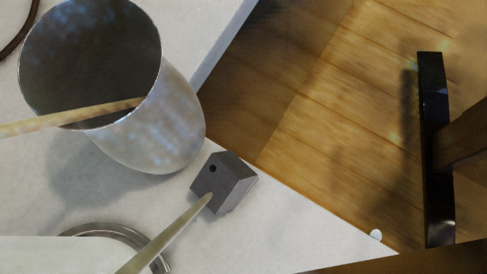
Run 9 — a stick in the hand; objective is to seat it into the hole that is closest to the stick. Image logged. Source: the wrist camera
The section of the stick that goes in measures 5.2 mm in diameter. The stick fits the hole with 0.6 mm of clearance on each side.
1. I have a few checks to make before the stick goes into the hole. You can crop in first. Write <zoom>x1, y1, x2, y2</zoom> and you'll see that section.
<zoom>170, 140, 270, 240</zoom>
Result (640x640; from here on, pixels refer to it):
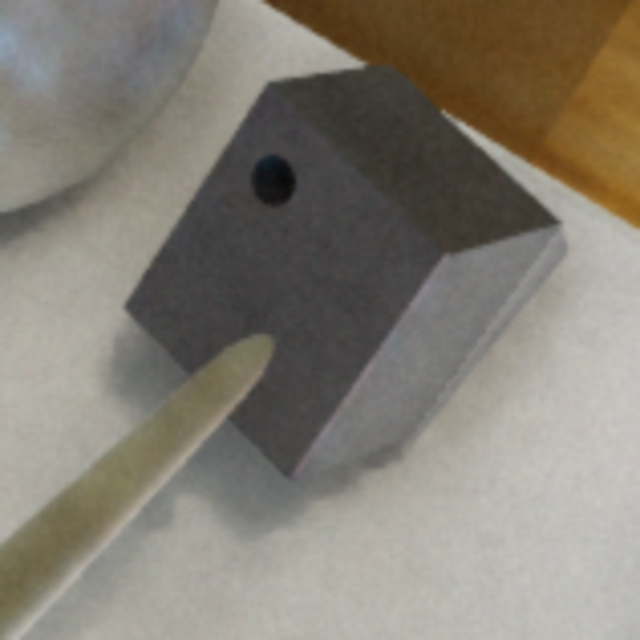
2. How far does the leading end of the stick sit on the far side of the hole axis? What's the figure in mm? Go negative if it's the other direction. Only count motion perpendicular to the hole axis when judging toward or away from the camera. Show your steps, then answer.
Leading end at (263, 343), hole at (273, 180)
Gap along the axis ≈ 13.4 mm
Pushed straight in, it lands at (324, 324)
Its miss has a component of 15.1 px toward the camera
Scale that way ≈ 6.78 px/mm
Offset = 15.1 / 6.78 = 2.2 mm
Answer: -2.2
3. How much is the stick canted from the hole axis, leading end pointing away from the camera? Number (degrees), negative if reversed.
24
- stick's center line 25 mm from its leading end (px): (224, 381)
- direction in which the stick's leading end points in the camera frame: [0.09, -0.03, 1.00]
